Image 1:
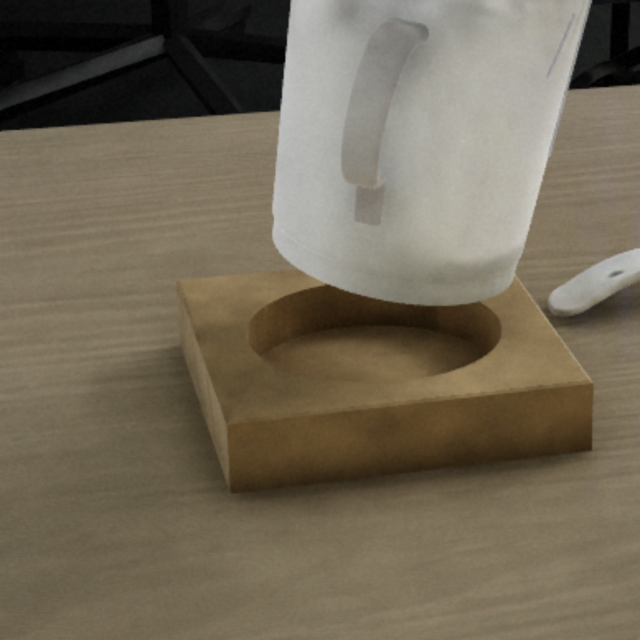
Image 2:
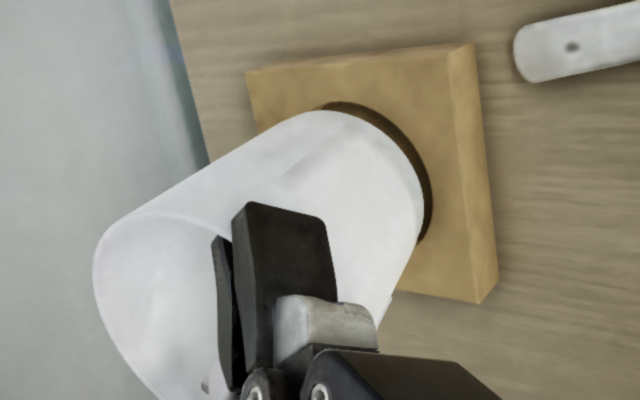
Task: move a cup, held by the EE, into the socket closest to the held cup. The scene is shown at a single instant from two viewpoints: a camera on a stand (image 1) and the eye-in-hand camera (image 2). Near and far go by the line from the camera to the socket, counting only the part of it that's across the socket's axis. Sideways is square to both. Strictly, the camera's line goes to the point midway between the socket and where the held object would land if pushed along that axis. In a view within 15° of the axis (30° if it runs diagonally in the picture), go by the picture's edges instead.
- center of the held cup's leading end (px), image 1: (393, 253)
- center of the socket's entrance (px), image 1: (374, 329)
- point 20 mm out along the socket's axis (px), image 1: (372, 259)
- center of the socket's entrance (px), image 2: (354, 184)
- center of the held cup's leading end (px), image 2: (338, 194)
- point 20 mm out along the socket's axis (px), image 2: (325, 204)
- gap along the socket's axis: 19.3 mm
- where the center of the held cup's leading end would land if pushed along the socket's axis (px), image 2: (366, 174)
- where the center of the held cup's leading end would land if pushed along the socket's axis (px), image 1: (395, 320)
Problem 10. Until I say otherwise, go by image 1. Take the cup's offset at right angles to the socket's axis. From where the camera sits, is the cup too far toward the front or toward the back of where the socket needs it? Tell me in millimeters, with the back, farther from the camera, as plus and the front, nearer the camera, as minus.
+5.5 mm
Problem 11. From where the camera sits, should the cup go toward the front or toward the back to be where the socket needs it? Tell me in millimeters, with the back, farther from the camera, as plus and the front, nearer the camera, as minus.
-5.5 mm
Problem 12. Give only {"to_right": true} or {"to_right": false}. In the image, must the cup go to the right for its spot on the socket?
{"to_right": false}
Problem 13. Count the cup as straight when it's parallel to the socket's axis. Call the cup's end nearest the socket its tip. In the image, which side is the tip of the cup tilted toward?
Left
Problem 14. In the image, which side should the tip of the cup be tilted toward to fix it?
Right
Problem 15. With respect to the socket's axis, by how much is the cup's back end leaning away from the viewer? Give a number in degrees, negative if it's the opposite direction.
-1
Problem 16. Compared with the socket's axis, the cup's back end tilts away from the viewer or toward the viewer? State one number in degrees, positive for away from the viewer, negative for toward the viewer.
-1
